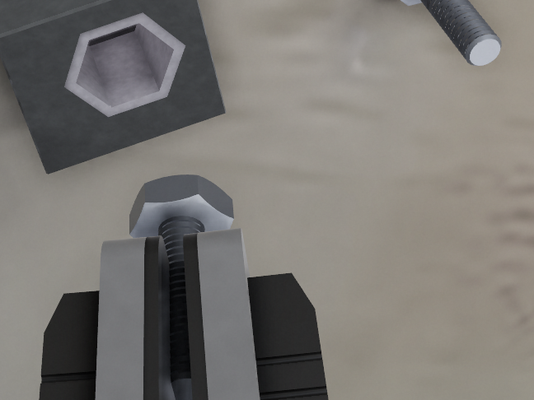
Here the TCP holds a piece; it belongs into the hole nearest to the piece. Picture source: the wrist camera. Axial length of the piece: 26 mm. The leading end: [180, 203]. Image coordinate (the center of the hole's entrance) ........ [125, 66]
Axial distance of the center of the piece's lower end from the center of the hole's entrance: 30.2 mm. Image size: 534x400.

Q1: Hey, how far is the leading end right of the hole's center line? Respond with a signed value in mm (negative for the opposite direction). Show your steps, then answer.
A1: Leading end at [180, 203], hole at [125, 66]
Gap along the axis ≈ 30.2 mm
Pushed straight in, it lands at [126, 64]
Its miss has a component of 1.8 px right
Scale that way ≈ 6.81 px/mm
Offset = 1.8 / 6.81 = 0.3 mm
Final answer: 0.3

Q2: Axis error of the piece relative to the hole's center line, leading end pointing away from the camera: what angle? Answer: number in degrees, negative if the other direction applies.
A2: -4
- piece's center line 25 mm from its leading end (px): [187, 378]
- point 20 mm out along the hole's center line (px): [159, 154]
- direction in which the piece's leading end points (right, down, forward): [0.00, -0.70, 0.72]
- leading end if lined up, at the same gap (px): [179, 206]
